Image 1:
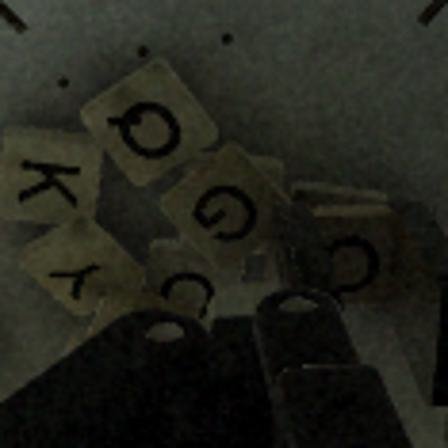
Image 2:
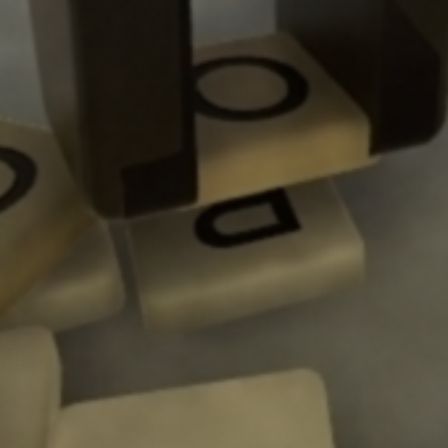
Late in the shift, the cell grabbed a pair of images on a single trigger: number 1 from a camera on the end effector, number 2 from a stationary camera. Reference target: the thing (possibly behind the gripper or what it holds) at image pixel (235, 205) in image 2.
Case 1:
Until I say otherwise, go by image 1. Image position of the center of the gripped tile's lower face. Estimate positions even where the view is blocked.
[344, 251]
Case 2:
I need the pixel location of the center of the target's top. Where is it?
[333, 238]
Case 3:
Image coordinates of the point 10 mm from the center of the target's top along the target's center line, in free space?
[337, 263]
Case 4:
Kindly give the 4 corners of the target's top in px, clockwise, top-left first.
[293, 187], [392, 200], [371, 287], [276, 275]
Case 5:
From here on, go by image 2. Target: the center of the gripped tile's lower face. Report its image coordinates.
[240, 133]
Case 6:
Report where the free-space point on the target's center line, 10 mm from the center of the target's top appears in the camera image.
[224, 111]
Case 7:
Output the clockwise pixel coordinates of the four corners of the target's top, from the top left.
[114, 167], [309, 128], [369, 246], [139, 304]
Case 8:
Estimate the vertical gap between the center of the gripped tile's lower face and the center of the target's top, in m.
0.0069 m
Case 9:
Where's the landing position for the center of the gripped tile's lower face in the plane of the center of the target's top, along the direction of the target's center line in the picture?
[247, 196]
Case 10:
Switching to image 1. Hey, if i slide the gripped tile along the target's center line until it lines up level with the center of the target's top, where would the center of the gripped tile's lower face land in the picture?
[341, 235]
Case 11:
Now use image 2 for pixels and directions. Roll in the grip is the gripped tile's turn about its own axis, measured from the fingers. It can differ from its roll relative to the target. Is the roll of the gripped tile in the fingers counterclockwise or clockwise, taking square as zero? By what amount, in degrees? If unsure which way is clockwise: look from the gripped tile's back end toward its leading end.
counterclockwise, 1 degree
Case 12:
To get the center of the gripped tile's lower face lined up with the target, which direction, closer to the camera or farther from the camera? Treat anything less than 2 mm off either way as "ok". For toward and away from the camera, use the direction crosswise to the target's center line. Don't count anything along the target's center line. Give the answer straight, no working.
ok
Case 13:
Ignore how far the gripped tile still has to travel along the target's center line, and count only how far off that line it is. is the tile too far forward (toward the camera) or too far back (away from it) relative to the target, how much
too far back, 1.1 mm
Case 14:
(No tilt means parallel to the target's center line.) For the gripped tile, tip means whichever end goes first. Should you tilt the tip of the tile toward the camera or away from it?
away
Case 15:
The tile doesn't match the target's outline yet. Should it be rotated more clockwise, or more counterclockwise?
It should be rotated more clockwise.
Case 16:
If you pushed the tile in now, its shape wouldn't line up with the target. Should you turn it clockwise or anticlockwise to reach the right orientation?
Turn it clockwise.
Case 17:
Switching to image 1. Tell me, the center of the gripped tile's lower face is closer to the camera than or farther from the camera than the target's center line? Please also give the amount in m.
closer, 0.0004 m
